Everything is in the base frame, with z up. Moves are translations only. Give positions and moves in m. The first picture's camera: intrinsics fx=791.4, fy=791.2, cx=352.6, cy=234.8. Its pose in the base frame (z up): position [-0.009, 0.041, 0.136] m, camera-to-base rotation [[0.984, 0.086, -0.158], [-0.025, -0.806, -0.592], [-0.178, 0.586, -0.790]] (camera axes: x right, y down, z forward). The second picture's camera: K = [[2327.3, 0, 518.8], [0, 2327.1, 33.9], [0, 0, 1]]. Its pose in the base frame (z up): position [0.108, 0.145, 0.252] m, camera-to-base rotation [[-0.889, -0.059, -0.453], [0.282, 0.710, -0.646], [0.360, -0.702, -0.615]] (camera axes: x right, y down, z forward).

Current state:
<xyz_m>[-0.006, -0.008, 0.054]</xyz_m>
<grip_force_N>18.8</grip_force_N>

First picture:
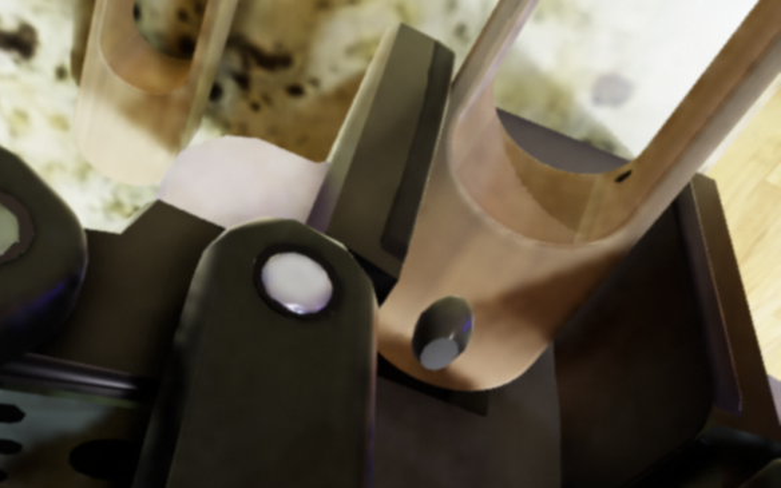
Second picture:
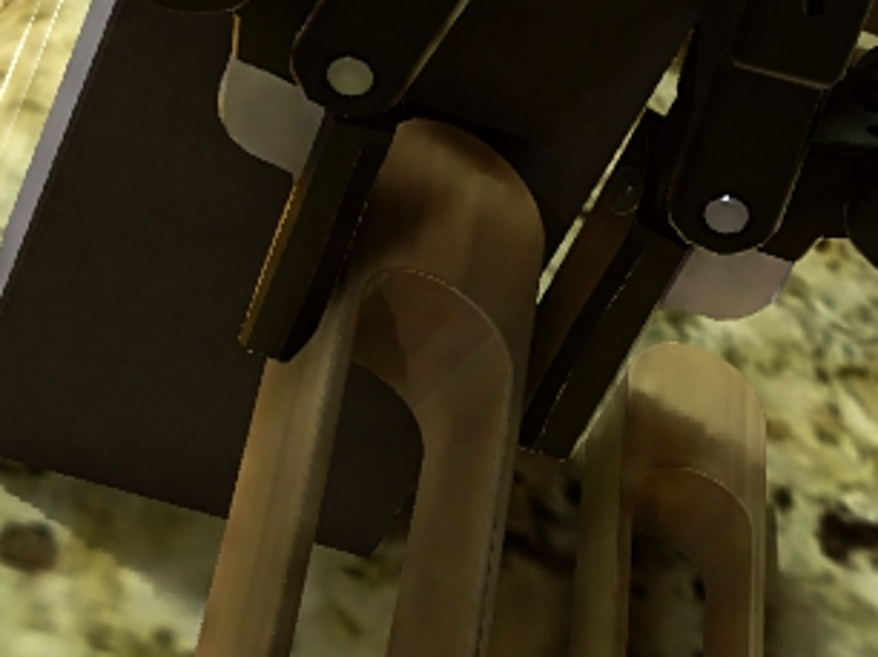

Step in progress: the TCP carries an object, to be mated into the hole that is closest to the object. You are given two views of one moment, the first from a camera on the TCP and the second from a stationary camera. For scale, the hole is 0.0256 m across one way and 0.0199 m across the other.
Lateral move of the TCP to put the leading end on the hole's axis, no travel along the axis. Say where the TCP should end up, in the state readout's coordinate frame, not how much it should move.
[-0.007, -0.008, 0.051]
